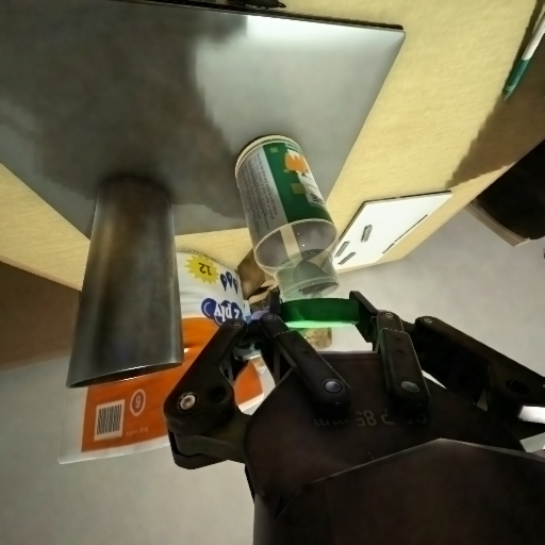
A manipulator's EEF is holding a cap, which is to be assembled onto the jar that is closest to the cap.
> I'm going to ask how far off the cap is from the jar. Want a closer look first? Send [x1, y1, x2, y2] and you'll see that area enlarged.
[260, 220, 390, 350]
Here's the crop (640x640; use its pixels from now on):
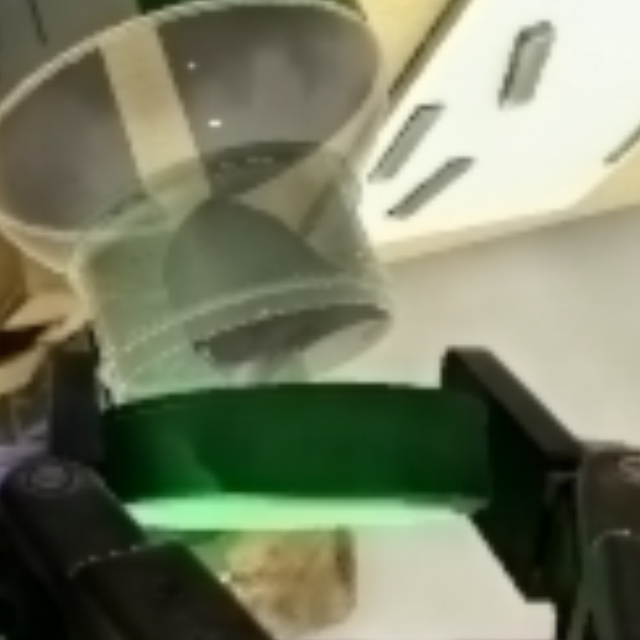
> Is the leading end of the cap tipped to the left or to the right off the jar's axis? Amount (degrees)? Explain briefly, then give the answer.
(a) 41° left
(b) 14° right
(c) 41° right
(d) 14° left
Leading end at (278, 422)
10 mm back along its center line: (284, 488)
If it were straight, that would be at (300, 485)
The difference has a component of 16.3 px to the left
At about 6.73 px/mm, that's 16.3 / 6.73 = 2.4 mm
Its rear end leans asin(2.4 / 10) = 14° that way, so its leading end points to the right
=> b
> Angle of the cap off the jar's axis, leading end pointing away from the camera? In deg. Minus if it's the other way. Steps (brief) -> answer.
If it were straight, the cap would be seen about 79° from end-on
It's seen about 81° from end-on
Its rear end leans 81 - 79 = 2° further from the camera, so its leading end points nearer to the camera
=> -2
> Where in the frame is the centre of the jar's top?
(254, 364)
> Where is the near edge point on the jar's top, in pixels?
(240, 323)
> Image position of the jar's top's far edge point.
(265, 396)
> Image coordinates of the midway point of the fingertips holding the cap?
(262, 388)
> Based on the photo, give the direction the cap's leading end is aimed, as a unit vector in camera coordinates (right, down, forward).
[-0.01, -0.95, 0.32]
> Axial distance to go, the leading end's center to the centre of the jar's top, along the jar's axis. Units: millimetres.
14.7 mm
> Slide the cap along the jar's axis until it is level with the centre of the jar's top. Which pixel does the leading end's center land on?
(249, 334)
